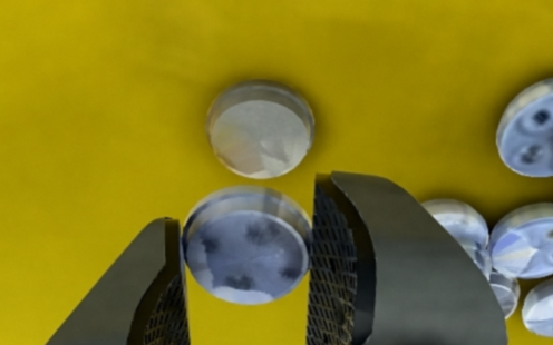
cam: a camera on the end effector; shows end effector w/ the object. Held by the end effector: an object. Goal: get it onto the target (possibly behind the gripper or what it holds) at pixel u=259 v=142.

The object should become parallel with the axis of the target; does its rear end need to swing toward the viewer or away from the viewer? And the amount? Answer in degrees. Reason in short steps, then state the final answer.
If it were straight, the object would be seen about 46° from end-on
It's seen about 38° from end-on
Its rear end leans 46 - 38 = 8° toward the viewer, so its leading end points away from the viewer
=> away, 8°

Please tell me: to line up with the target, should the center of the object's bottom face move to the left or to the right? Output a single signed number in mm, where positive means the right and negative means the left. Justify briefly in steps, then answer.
Leading end at [248, 239], target at [259, 142]
Gap along the axis ≈ 36.1 mm
Pushed straight on, it lands at [253, 125]
Its miss has a component of 6.6 px to the left
Scale that way ≈ 4.31 px/mm
Offset = 6.6 / 4.31 = 1.5 mm
=> 1.5

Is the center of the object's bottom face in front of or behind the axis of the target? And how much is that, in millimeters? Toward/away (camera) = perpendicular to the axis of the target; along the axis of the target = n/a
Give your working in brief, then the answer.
Leading end at [248, 239], target at [259, 142]
Gap along the axis ≈ 36.1 mm
Pushed straight on, it lands at [253, 125]
Its miss has a component of 16.2 px toward the viewer
Scale that way ≈ 3.49 px/mm
Offset = 16.2 / 3.49 = 4.6 mm
=> in front, 4.6 mm

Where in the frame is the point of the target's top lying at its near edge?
[261, 99]

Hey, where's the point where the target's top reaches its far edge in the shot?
[258, 179]

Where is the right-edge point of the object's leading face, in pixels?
[315, 242]

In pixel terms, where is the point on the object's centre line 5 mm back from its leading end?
[247, 255]

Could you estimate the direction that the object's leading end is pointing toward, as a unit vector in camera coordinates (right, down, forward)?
[0.03, -0.67, 0.74]

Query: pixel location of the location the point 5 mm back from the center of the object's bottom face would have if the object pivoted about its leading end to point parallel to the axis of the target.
[248, 258]

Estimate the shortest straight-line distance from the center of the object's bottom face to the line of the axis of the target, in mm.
4.9 mm
